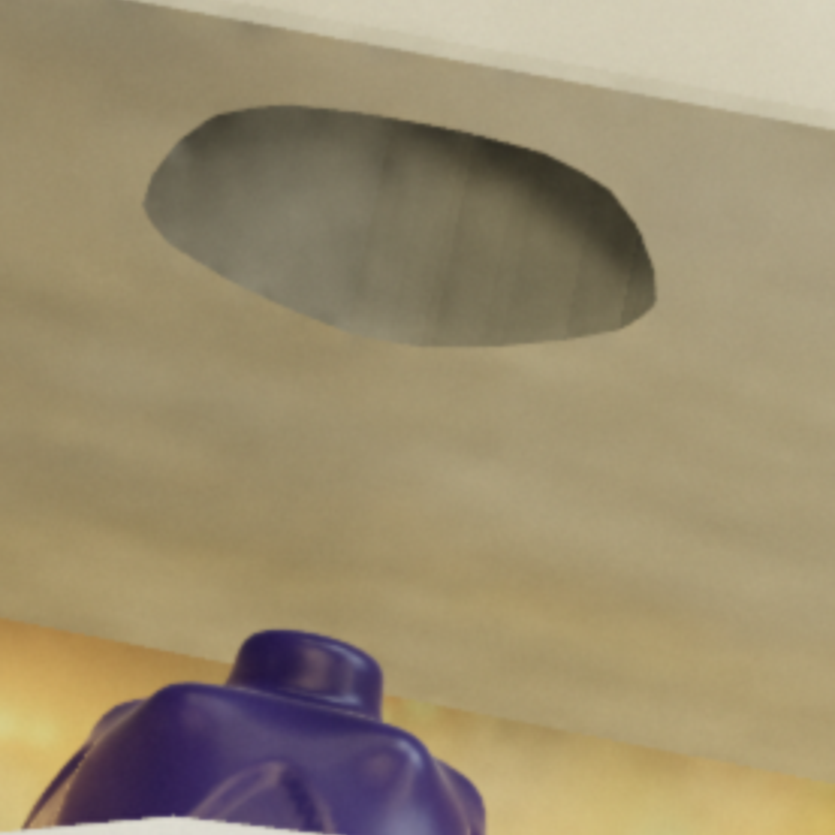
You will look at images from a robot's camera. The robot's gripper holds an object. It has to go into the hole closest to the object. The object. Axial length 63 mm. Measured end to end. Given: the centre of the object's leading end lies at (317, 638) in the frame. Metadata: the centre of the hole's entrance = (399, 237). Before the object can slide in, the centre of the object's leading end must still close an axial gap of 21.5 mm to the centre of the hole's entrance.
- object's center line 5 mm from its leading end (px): (294, 739)
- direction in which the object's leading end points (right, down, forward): [0.23, -0.97, 0.05]
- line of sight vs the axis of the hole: 65.8°
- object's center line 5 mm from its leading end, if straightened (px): (296, 737)

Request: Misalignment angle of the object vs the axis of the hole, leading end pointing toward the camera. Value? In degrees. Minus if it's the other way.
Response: 6.4

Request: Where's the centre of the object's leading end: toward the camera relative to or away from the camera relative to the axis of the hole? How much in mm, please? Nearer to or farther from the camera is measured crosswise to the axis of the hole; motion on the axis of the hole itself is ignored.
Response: 1.9 mm toward

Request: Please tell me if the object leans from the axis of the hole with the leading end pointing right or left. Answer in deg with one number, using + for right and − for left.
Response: 0.9
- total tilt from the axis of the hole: 6.5°
